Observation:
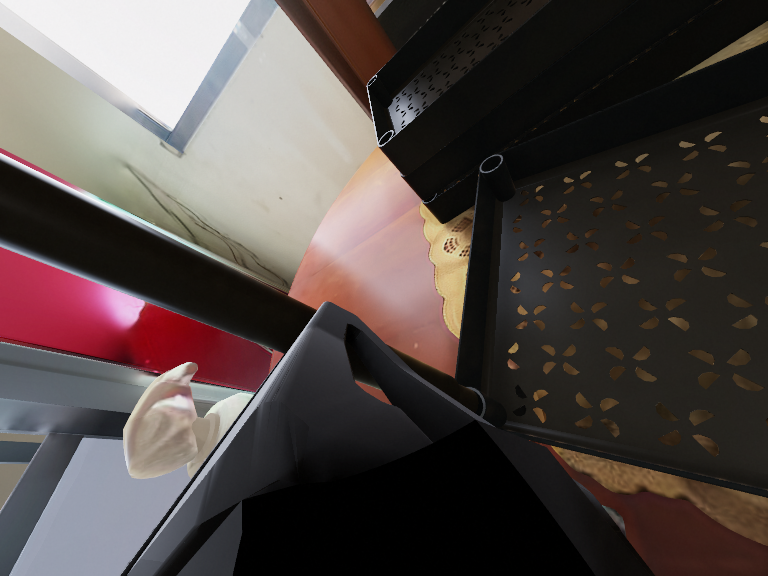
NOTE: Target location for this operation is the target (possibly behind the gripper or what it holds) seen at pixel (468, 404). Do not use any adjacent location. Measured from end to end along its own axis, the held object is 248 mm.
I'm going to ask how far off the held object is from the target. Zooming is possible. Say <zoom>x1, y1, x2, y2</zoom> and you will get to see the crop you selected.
<zoom>430, 350, 530, 450</zoom>
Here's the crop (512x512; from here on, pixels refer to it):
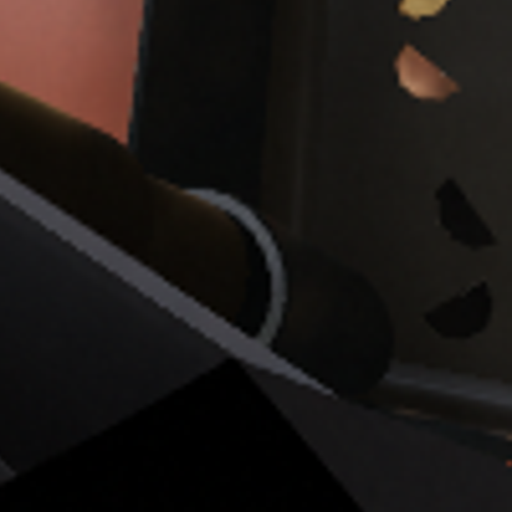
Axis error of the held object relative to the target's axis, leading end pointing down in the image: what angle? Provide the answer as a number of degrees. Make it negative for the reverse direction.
1
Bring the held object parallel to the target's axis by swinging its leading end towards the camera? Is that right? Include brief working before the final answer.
If it were straight, the held object would be seen about 24° from end-on
It's seen about 36° from end-on
Its back end leans 36 - 24 = 12° away from the camera, so its leading end points towards the camera
=> No
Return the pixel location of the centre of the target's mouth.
(196, 281)
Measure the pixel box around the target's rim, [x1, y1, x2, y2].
[130, 205, 268, 361]
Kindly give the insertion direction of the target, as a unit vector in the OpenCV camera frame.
[0.62, 0.45, 0.65]
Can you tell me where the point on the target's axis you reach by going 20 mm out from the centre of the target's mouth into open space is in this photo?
(101, 243)
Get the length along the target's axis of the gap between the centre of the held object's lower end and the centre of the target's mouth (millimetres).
1.8 mm
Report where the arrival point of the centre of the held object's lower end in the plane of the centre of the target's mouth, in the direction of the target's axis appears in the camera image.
(196, 276)
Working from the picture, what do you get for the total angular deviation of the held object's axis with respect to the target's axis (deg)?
12°
